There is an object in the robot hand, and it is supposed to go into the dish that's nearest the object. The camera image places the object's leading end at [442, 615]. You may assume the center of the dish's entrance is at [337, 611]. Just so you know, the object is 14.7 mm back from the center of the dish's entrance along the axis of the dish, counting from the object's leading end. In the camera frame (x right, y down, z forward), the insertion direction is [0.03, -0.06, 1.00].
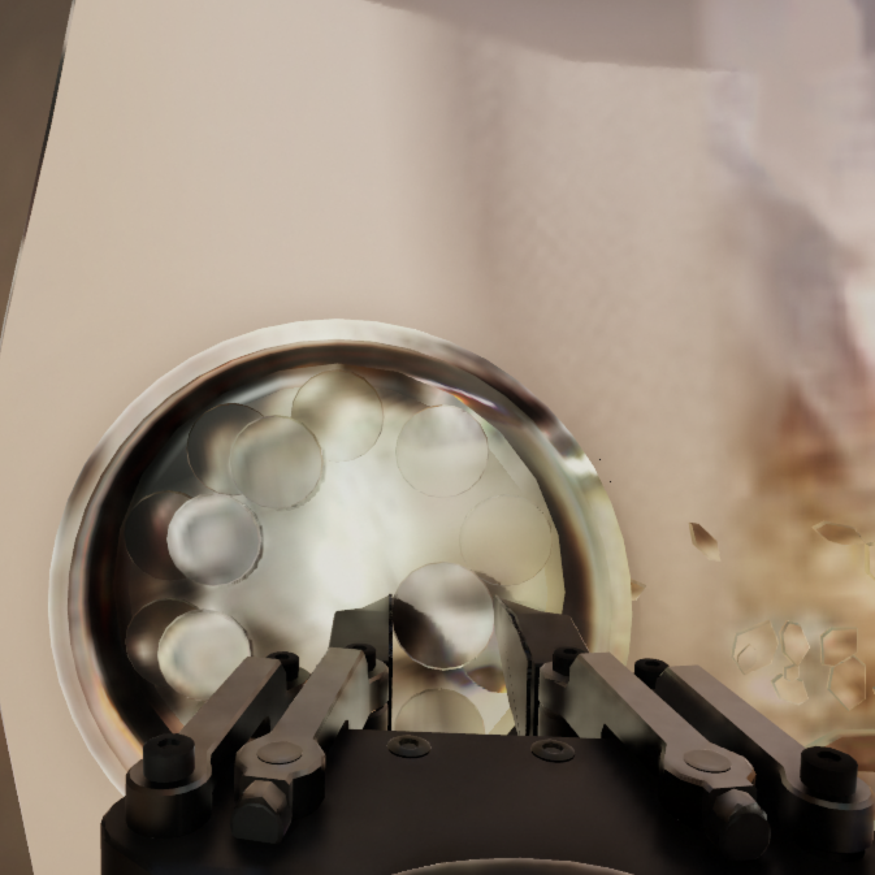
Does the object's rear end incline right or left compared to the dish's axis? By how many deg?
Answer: 0.0°
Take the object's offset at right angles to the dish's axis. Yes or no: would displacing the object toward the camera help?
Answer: No
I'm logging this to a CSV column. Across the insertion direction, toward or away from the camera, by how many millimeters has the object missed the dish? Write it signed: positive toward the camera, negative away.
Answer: 5.5
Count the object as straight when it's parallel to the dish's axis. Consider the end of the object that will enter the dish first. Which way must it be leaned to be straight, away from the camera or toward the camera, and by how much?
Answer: Toward the camera, 19.7°
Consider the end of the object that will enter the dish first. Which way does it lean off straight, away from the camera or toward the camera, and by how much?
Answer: Away from the camera, 19.7°
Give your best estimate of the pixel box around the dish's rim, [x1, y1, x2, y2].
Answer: [69, 339, 611, 873]
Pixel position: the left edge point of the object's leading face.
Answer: [390, 611]
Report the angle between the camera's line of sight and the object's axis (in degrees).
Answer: 3.8
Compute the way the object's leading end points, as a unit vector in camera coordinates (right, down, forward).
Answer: [0.01, 0.28, 0.96]
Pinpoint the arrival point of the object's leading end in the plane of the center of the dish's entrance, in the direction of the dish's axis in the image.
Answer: [440, 597]
